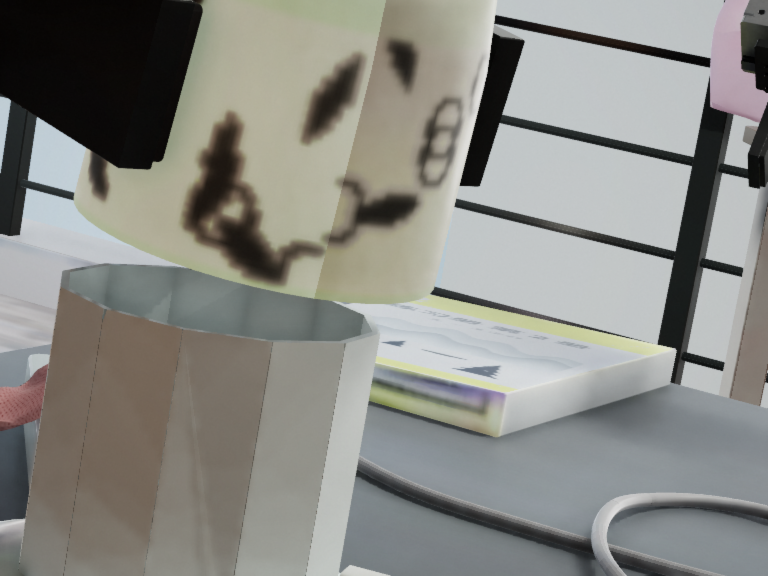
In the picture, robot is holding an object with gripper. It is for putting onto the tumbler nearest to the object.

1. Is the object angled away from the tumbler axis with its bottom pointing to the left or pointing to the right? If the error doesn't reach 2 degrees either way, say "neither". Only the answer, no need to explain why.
Left
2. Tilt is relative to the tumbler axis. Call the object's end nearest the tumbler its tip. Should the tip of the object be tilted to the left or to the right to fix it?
The tip should be tilted to the right.
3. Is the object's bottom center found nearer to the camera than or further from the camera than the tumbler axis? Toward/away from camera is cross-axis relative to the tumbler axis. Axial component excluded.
Nearer
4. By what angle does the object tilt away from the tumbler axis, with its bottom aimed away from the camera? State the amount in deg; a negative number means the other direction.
4
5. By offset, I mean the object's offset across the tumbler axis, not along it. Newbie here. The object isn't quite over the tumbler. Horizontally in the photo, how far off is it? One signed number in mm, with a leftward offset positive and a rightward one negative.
-4 mm
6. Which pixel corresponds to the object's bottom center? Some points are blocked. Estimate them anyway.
(255, 239)
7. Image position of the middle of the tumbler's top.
(220, 301)
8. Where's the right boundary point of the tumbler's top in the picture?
(379, 327)
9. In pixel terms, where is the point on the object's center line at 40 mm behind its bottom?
(310, 21)
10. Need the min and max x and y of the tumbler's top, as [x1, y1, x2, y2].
[61, 263, 379, 343]
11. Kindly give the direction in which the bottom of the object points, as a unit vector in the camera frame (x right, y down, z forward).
[-0.25, 0.94, 0.24]
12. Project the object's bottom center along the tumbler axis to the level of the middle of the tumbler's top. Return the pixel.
(244, 308)
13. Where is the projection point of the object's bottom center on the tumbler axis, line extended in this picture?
(231, 233)
